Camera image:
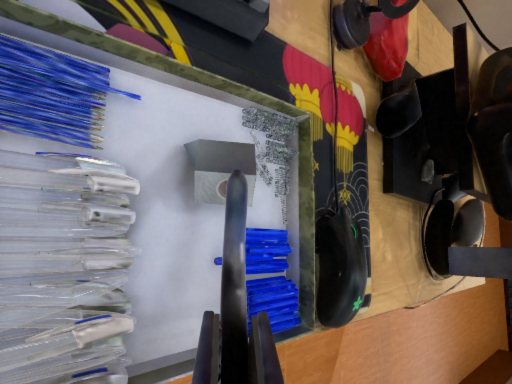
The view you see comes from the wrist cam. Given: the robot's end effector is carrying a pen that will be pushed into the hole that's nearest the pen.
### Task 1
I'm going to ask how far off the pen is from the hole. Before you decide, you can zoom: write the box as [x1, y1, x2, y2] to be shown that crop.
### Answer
[160, 80, 310, 230]
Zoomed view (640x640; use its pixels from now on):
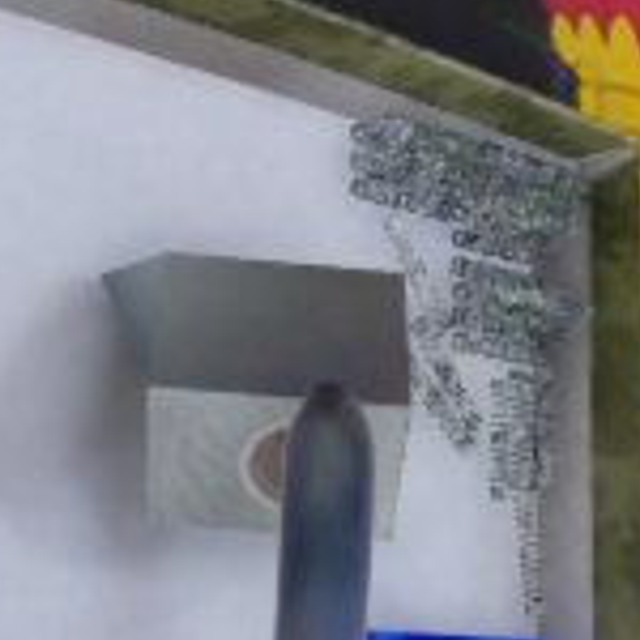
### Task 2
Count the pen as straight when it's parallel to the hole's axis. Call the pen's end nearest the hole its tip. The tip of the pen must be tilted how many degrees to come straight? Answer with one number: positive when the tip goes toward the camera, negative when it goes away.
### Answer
-9°
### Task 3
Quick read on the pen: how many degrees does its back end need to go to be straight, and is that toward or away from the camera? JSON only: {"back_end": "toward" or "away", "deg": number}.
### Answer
{"back_end": "toward", "deg": 9}
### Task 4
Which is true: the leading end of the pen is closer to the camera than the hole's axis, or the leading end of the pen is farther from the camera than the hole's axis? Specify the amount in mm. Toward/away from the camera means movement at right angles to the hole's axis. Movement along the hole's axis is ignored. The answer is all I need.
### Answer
closer, 21.3 mm
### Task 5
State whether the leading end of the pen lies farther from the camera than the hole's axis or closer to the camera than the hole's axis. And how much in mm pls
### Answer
closer, 21.3 mm
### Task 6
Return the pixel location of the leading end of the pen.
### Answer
(329, 395)
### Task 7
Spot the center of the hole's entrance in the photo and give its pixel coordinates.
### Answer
(296, 467)
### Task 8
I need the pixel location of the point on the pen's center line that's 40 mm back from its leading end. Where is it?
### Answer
(324, 616)
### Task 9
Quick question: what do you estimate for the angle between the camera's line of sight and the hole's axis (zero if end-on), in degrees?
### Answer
39°
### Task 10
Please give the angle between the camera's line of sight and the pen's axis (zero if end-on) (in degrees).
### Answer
45°
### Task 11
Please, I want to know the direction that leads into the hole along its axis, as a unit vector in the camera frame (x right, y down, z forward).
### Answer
[-0.03, -0.63, 0.77]
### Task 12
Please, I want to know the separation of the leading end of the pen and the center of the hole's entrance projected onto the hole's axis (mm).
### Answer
9.4 mm
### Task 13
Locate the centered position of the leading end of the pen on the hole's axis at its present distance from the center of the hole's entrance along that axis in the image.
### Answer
(295, 505)
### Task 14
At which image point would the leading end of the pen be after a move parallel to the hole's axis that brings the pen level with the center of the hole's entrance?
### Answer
(329, 358)
